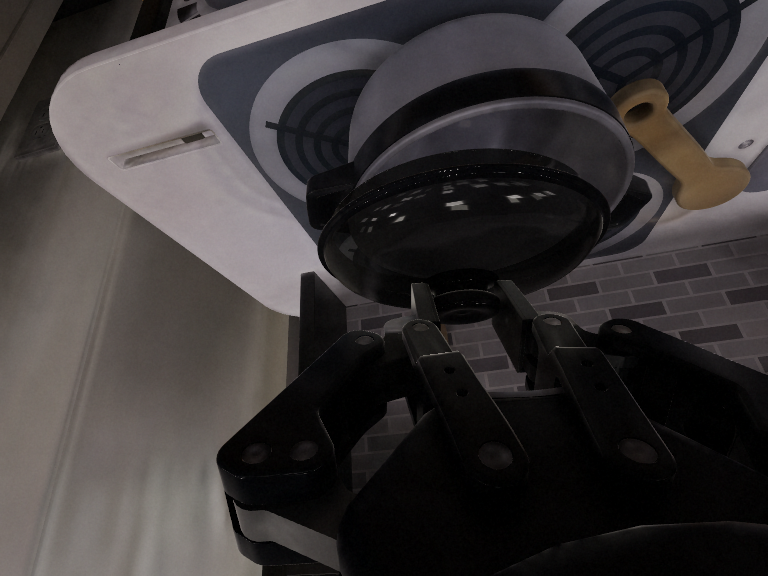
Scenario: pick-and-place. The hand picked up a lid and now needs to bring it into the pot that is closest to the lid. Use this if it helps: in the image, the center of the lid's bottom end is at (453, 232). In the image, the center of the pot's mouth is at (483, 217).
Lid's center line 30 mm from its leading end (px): (460, 295)
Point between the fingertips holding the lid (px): (458, 301)
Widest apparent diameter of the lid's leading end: 261 px
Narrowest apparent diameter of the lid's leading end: 126 px
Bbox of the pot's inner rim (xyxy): [355, 109, 626, 277]
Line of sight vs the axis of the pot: 57°
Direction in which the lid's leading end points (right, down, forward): [-0.04, -0.93, 0.35]
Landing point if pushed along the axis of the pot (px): (451, 217)
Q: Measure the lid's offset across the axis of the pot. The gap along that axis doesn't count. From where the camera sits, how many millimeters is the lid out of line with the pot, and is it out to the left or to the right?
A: 14.0 mm, to the left
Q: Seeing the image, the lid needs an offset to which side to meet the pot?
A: The right
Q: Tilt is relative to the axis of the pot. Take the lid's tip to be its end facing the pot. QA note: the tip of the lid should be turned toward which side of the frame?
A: Left
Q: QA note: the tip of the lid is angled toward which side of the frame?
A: Right
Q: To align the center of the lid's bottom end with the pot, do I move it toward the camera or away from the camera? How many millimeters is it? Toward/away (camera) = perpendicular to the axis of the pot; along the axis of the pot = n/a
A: Away, 6.3 mm
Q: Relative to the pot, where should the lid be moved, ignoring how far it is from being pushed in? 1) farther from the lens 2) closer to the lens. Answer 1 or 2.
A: 1
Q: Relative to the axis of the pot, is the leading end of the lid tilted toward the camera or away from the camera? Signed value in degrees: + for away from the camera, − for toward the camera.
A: -4
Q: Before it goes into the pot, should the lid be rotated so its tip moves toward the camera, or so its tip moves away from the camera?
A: It should be rotated so its tip moves away from the camera.
